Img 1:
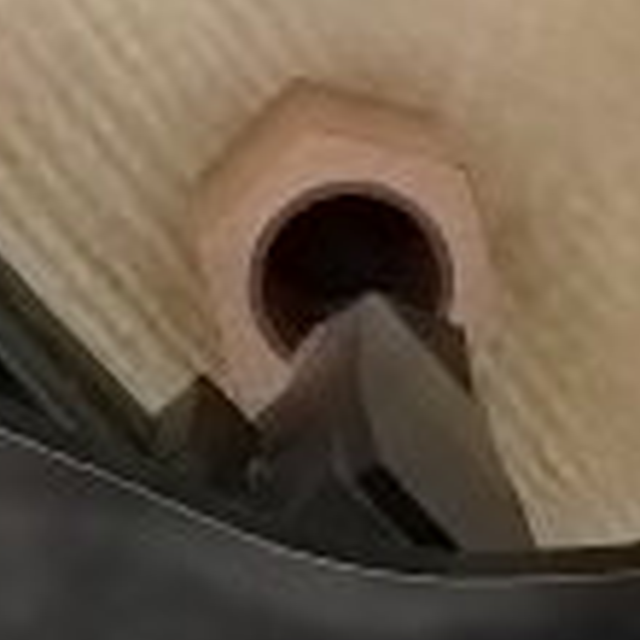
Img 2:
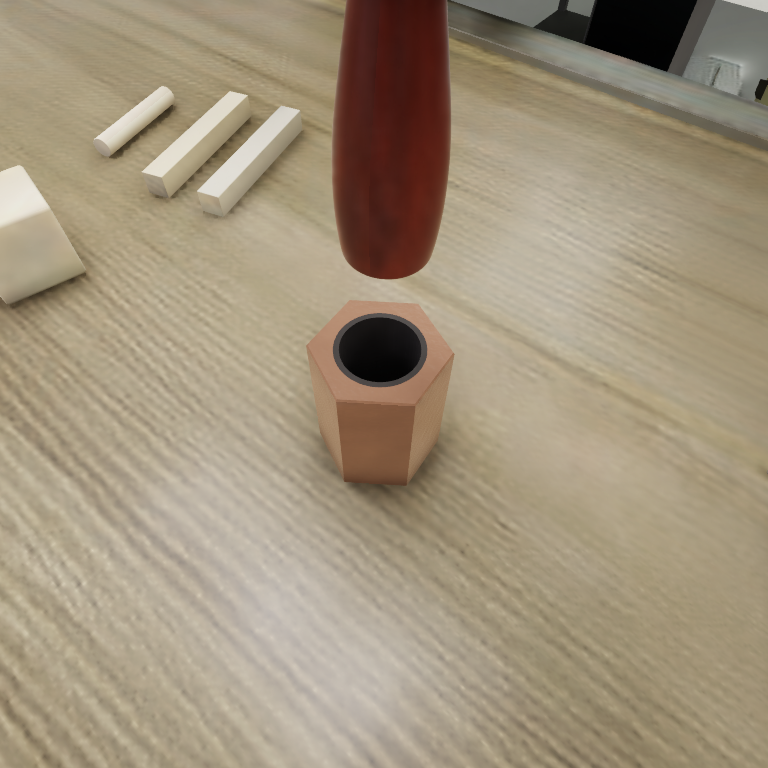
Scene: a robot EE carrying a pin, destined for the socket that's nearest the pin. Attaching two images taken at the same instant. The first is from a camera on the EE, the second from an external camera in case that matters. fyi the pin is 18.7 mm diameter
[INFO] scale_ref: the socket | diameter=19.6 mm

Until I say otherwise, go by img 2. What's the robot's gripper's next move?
Shift the pin 1 mm left and 3 mm farther from the camera. Then push it straight in.
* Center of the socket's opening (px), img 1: (351, 283)
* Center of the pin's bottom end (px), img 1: (374, 389)
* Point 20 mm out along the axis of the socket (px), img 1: (362, 325)
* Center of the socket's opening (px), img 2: (380, 348)
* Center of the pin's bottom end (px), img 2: (387, 248)
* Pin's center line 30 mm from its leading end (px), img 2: (393, 84)
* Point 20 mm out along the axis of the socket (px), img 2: (380, 288)
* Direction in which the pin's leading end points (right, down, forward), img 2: [-0.03, 0.56, 0.83]
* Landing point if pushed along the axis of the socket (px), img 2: (384, 358)
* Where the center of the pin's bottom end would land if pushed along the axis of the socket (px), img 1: (354, 312)
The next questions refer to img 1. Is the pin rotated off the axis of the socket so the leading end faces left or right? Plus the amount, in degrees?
0°
